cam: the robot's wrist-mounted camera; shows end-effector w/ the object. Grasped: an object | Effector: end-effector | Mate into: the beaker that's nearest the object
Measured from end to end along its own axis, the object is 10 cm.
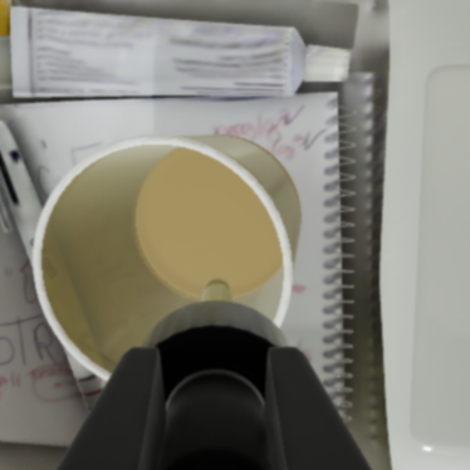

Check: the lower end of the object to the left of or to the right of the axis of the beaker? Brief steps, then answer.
Leading end at (217, 288), beaker at (157, 270)
Gap along the axis ≈ 8.1 mm
Pushed straight in, it lands at (222, 280)
Its miss has a component of 65.4 px to the right
Scale that way ≈ 3.97 px/mm
Offset = 65.4 / 3.97 = 16.5 mm
Answer: right

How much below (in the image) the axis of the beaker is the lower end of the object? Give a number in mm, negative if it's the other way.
1.7

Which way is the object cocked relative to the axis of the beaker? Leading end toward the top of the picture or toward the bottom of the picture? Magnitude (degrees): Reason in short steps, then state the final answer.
Leading end at (217, 288)
50 mm back along its center line: (216, 355)
If it were straight, that would be at (168, 363)
The difference has a component of 10.0 px toward the top of the picture
At about 6.03 px/mm, that's 10.0 / 6.03 = 1.7 mm
Its back end leans asin(1.7 / 50) = 2° that way, so its leading end points toward the bottom of the picture
Answer: down, 2°

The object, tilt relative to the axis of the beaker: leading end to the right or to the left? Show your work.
Leading end at (217, 288)
50 mm back along its center line: (216, 355)
If it were straight, that would be at (168, 363)
The difference has a component of 47.7 px to the right
At about 6.21 px/mm, that's 47.7 / 6.21 = 7.7 mm
Its back end leans asin(7.7 / 50) = 9° that way, so its leading end points to the left
Answer: left

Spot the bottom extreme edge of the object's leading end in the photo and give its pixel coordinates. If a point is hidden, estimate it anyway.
(217, 299)

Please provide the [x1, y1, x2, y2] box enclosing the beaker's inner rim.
[39, 143, 283, 389]

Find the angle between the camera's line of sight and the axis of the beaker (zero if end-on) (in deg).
19°

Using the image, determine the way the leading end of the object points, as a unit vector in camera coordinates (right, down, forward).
[0.03, -0.14, 0.99]

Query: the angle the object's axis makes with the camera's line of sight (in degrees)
12°

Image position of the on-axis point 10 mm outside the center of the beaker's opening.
(146, 279)
